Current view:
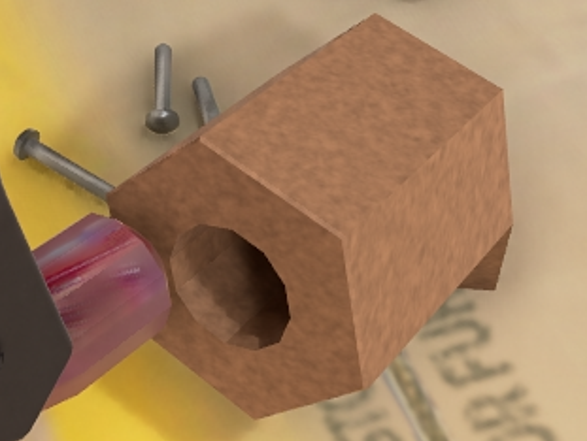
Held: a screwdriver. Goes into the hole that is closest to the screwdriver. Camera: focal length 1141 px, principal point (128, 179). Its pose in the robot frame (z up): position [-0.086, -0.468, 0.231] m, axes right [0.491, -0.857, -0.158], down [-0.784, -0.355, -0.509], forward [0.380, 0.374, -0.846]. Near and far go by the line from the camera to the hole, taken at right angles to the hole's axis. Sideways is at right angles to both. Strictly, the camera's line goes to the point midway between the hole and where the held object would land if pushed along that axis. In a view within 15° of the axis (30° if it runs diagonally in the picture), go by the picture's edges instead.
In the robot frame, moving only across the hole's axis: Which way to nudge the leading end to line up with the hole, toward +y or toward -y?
-y

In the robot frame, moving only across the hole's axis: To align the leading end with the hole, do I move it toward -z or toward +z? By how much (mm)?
+z, 1.5 mm

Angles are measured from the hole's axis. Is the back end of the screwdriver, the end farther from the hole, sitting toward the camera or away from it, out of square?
Away from it

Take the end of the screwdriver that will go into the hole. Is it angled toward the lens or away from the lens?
Toward the lens

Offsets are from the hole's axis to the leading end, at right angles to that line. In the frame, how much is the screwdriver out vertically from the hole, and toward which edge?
11.8 mm, toward the top edge

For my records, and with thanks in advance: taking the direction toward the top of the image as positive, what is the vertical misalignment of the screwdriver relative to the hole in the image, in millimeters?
+11.8 mm

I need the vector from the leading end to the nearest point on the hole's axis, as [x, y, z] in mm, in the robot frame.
[-1.4, -14.0, 1.5]

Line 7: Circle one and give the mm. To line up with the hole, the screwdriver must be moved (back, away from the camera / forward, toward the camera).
Forward, toward the camera, 7.8 mm

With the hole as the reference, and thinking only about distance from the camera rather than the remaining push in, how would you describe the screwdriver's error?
Further from the camera than the target

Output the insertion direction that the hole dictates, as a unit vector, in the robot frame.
[0.90, -0.14, -0.42]

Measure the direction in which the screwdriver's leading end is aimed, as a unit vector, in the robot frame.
[0.91, -0.22, -0.36]
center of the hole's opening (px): (228, 288)
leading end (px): (137, 261)
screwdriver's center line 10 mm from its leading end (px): (91, 294)
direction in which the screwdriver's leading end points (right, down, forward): [0.69, -0.45, 0.56]
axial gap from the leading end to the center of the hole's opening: 3.7 mm
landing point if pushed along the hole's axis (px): (152, 249)
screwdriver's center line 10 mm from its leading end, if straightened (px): (95, 294)
